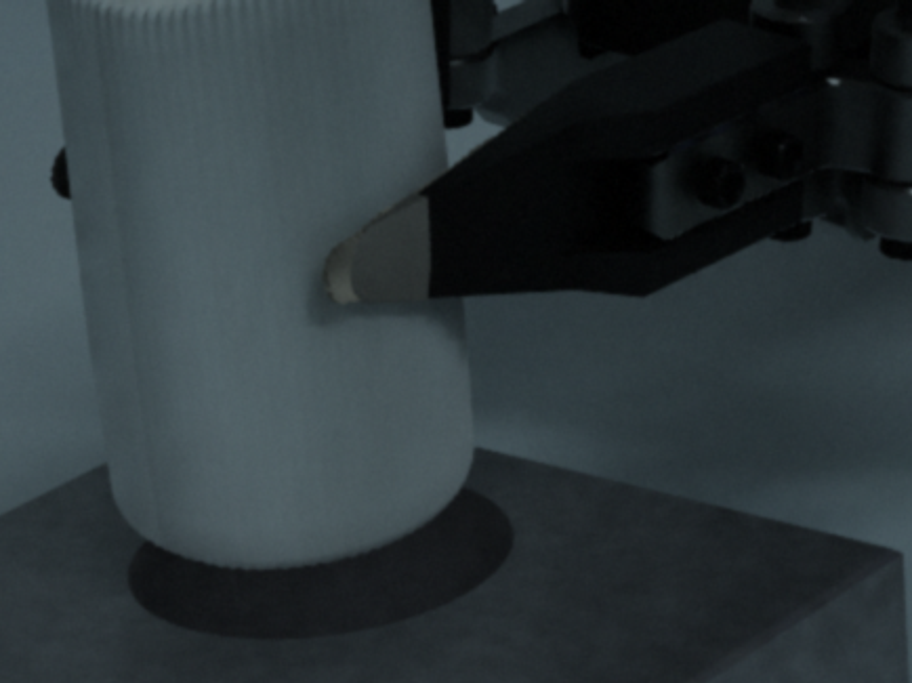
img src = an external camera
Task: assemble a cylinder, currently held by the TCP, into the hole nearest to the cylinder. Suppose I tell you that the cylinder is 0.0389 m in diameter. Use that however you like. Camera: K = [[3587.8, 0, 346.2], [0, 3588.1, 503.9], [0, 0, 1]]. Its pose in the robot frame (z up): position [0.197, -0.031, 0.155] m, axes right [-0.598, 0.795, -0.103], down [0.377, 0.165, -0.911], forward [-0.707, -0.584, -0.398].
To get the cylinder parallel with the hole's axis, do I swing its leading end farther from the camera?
No
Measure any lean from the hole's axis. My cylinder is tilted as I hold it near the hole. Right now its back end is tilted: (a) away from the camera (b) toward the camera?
b
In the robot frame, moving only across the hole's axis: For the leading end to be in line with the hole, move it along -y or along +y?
+y
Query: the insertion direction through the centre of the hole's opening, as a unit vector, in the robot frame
[0.00, 0.00, -1.00]
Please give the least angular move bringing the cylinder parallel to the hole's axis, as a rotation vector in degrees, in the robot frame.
[6, -7, 0]
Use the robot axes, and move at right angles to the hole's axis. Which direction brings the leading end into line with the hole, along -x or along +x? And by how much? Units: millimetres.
0.0 mm
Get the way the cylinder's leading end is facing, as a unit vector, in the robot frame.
[-0.11, -0.10, -0.99]
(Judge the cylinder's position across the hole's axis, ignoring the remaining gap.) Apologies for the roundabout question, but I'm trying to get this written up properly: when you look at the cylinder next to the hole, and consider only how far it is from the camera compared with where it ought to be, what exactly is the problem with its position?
It's too far from the camera
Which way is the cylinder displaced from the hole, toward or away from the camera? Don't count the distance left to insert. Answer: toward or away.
away
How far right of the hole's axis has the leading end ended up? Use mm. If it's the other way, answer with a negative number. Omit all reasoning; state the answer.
-1.7
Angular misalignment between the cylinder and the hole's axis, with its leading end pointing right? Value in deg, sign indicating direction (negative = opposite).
-0.3
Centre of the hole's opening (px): (320, 552)
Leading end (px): (295, 479)
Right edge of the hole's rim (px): (515, 529)
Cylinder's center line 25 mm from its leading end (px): (271, 271)
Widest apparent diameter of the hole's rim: 388 px
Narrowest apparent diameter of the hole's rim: 159 px
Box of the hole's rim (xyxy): [127, 473, 513, 639]
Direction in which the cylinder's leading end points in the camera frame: [0.09, 0.84, 0.53]
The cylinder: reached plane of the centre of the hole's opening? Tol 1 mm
No
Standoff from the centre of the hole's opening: 8.0 mm
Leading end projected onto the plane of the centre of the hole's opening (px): (303, 548)
